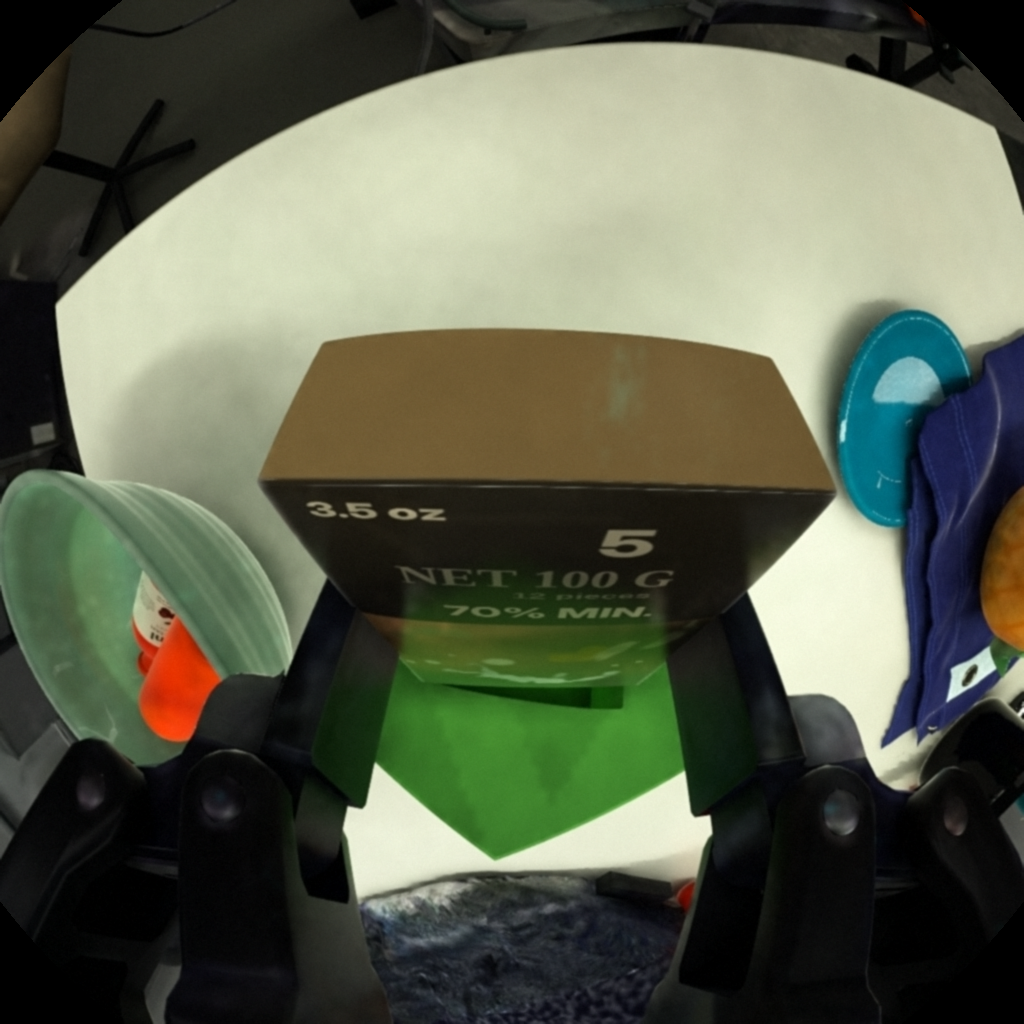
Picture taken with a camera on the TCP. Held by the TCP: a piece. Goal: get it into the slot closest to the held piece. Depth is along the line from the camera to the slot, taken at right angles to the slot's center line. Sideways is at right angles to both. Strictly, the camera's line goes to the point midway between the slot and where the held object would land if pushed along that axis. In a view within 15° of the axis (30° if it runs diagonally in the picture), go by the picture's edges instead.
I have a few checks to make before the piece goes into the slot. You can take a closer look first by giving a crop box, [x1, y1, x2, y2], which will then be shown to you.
[270, 290, 850, 870]
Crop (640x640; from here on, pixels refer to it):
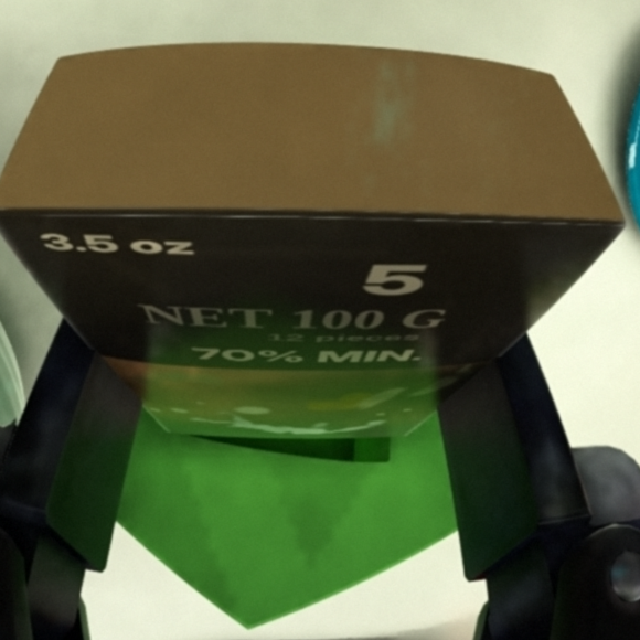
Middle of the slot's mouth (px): (282, 404)
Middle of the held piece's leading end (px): (288, 391)
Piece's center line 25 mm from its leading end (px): (293, 348)
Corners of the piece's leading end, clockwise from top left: (176, 342), (400, 346), (407, 437), (166, 433)
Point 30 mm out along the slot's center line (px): (309, 345)
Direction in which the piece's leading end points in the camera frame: [0.01, 0.55, 0.84]
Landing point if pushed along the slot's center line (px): (282, 404)
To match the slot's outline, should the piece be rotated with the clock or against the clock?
with
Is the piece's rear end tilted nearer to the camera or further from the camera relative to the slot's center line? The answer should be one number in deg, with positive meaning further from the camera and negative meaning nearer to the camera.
-8
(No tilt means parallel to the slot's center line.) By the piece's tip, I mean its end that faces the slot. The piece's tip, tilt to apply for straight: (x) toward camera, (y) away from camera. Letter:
x
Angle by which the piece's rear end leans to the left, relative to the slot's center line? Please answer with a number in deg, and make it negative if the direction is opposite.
5
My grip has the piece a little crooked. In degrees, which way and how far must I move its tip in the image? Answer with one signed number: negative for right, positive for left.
5°
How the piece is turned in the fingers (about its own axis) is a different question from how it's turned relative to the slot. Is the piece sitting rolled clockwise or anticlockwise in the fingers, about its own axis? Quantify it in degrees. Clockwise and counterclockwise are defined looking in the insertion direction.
1° anticlockwise
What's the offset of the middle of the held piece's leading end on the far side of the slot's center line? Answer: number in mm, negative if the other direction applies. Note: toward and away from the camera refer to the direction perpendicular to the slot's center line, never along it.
-0.1
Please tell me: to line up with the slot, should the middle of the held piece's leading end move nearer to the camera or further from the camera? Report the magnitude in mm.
0.1 mm further
